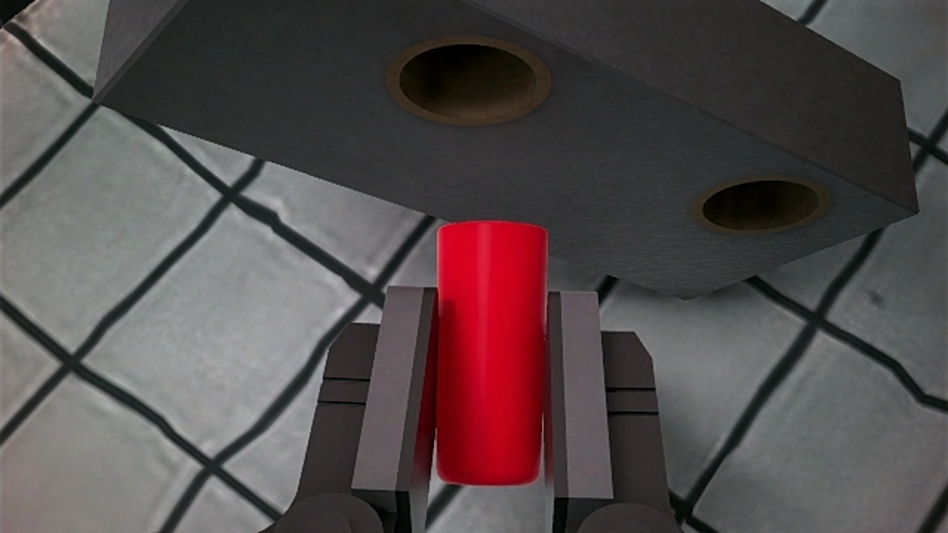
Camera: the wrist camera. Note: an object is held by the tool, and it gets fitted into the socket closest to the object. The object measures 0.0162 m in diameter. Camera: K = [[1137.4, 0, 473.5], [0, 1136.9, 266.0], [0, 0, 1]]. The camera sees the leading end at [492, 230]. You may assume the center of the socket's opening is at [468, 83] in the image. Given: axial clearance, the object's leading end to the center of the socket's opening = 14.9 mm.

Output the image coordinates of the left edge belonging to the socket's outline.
[399, 82]
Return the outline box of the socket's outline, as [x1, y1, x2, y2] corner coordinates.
[399, 44, 537, 118]
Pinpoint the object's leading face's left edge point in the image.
[437, 229]
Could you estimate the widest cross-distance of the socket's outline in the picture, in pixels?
138
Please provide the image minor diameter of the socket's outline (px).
74
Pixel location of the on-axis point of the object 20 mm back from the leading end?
[490, 366]
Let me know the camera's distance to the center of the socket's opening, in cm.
16.0 cm
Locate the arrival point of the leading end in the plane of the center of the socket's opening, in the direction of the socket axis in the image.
[494, 141]
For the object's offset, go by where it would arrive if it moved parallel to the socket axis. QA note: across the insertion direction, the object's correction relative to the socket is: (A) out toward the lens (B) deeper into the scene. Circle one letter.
A
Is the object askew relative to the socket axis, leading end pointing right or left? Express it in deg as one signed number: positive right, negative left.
0.0
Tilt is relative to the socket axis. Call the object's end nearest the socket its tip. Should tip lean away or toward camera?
away
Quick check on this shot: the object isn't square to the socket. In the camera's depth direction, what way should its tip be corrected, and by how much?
Away from the camera, 14.9°
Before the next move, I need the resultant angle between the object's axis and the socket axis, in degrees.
14.9
